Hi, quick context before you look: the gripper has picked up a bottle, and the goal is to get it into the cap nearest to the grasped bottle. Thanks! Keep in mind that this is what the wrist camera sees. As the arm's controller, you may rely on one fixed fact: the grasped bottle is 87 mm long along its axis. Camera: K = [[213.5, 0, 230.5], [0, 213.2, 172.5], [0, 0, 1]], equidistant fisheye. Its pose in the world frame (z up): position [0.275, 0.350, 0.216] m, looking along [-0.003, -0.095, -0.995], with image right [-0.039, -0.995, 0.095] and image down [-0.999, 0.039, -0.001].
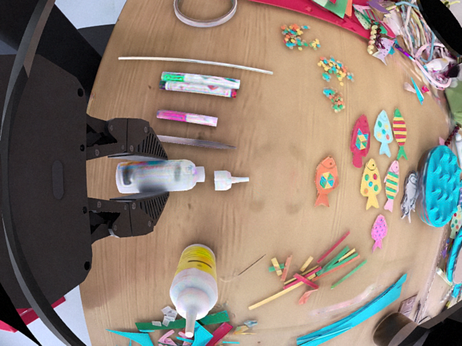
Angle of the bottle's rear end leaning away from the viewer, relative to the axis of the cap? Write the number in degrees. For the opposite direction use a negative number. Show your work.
If it were straight, the bottle would be seen about 92° from end-on
It's seen about 82° from end-on
Its rear end leans 92 - 82 = 10° toward the viewer, so its leading end points away from the viewer
Answer: -10
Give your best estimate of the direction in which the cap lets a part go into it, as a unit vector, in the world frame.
[0.00, -1.00, 0.00]
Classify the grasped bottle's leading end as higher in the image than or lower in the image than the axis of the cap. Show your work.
Leading end at [203, 174], cap at [214, 180]
Gap along the axis ≈ 11.0 mm
Pushed straight in, it lands at [214, 173]
Its miss has a component of 7.1 px toward the top of the picture
Scale that way ≈ 0.98 px/mm
Offset = 7.1 / 0.98 = 7.2 mm
Answer: higher
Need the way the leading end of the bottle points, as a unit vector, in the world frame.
[0.01, -0.98, -0.18]
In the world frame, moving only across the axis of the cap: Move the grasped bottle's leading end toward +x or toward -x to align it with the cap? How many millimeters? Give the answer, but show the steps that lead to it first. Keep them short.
Move toward the bottom of the picture ≈ 7.2 mm, along [-1.00, 0.00, 0.02]
Move away from the viewer ≈ 0.2 mm, along [-0.02, 0.00, -1.00]
x: 7.2 × -1.0 + 0.2 × -0.02 = -7.2 mm
Answer: -x, 7.2 mm
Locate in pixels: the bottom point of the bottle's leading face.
[204, 181]
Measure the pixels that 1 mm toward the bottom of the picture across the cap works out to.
1.0
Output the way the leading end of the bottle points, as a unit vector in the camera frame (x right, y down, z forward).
[0.96, -0.04, 0.27]
